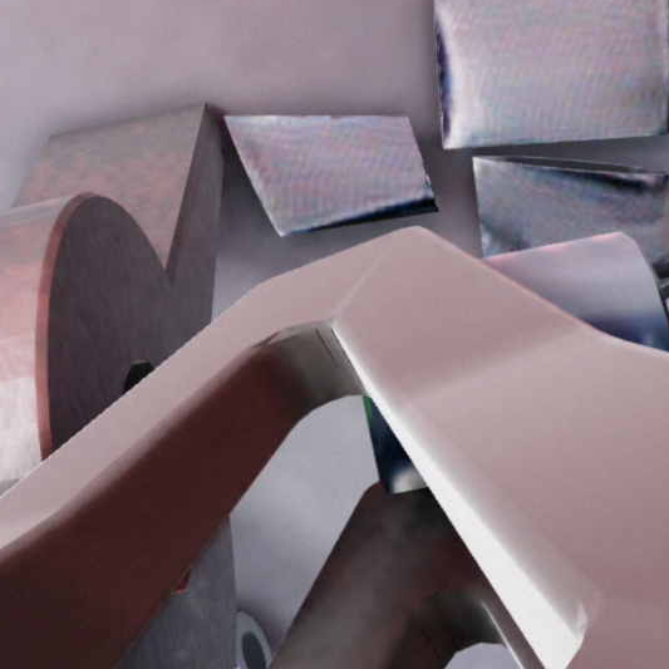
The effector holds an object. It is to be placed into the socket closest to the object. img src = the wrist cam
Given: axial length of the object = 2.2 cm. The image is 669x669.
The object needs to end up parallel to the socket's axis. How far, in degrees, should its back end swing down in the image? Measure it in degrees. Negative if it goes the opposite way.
0.3

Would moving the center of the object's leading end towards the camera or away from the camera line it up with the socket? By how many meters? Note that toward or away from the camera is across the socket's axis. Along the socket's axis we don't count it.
0.0077 m away

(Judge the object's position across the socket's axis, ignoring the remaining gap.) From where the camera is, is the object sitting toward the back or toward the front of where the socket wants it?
front

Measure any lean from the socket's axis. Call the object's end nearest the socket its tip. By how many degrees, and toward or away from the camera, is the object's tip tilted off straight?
4.6 degrees, toward the camera.
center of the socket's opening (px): [160, 474]
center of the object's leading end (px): [361, 390]
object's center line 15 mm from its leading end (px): [555, 351]
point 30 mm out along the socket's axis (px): [517, 403]
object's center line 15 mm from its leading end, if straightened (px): [557, 351]
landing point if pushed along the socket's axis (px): [126, 437]
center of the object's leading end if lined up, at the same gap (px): [377, 431]
